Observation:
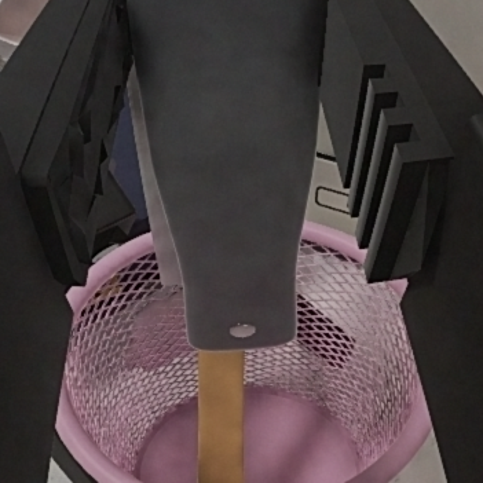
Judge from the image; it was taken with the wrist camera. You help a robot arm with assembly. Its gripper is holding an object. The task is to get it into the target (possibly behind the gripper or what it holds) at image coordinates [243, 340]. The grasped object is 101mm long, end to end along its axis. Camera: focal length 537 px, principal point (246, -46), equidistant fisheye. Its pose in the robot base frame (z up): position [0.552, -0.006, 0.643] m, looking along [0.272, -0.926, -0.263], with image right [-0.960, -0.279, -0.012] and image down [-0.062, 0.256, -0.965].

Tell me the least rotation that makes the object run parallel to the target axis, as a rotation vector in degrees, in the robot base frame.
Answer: [3, 0, 0]
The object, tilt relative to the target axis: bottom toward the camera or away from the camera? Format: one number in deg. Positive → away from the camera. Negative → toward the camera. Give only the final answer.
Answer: 2.7
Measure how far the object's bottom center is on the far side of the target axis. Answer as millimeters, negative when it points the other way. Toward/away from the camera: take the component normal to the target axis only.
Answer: -0.5
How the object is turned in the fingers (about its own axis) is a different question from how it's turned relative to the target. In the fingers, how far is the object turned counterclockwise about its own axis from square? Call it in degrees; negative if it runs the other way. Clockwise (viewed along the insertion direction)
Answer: 1.3
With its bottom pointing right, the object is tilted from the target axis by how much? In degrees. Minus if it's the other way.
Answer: 0.6
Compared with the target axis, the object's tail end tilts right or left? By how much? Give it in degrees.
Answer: left, 0.6 degrees
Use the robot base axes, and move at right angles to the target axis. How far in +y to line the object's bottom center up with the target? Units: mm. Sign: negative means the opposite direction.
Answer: -0.6
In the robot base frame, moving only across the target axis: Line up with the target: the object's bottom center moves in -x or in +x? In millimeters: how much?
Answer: -x, 0.2 mm
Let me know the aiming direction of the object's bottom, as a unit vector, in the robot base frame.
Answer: [0.01, -0.05, -1.00]
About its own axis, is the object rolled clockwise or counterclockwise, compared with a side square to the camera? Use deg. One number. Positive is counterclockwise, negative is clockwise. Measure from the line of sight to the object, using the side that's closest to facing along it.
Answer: 1.5
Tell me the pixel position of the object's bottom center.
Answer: (241, 337)
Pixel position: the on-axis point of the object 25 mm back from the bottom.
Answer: (238, 267)
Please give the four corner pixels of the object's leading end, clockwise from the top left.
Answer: (196, 323), (284, 318), (289, 349), (197, 355)
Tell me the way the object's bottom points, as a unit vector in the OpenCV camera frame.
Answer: [0.02, 0.95, 0.31]
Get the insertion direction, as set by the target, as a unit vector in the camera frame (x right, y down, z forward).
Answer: [0.01, 0.96, 0.26]
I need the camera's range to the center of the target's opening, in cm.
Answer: 12.3 cm
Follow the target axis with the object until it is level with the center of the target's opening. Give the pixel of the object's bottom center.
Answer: (242, 342)
